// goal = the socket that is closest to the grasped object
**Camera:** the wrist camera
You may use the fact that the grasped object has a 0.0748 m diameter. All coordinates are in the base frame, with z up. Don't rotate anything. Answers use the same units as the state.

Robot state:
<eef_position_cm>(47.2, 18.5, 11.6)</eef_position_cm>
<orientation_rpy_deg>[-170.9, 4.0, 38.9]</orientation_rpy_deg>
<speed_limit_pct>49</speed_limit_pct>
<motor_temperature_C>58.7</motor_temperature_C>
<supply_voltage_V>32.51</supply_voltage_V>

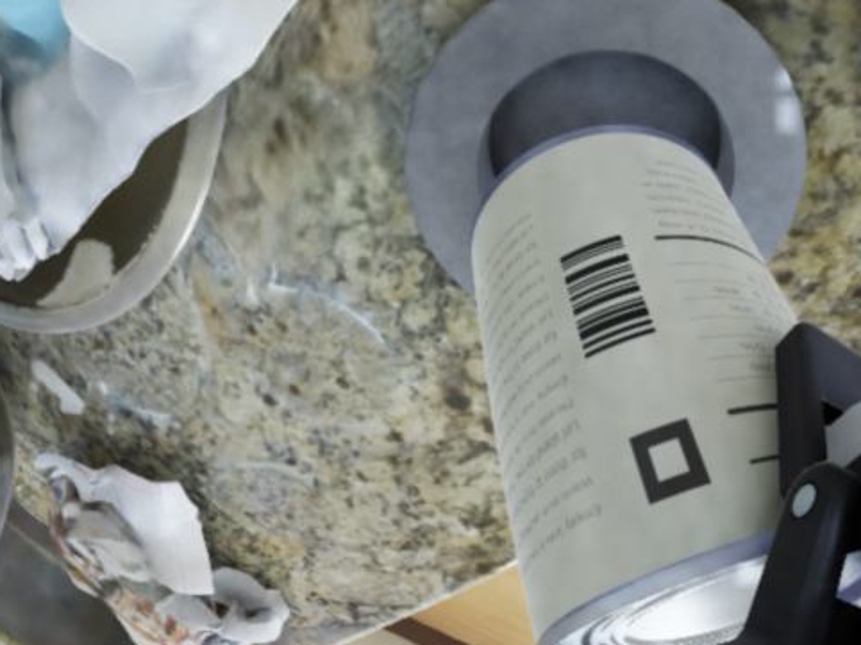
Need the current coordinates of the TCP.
(47.2, 18.5, 11.6)
